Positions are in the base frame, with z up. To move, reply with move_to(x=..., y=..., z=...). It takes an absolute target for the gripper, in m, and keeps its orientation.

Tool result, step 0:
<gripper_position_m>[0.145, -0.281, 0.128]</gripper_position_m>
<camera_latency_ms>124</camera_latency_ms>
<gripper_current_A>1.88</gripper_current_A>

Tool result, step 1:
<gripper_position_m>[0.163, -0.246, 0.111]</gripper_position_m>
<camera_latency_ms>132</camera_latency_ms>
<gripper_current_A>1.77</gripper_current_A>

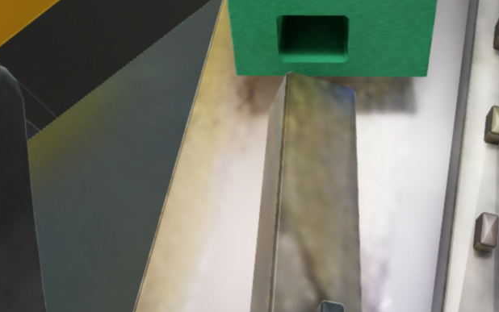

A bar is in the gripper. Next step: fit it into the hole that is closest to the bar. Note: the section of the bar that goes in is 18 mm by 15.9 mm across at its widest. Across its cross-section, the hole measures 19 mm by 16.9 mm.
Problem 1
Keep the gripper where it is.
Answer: move_to(x=0.163, y=-0.246, z=0.111)
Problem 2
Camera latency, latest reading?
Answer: 132 ms
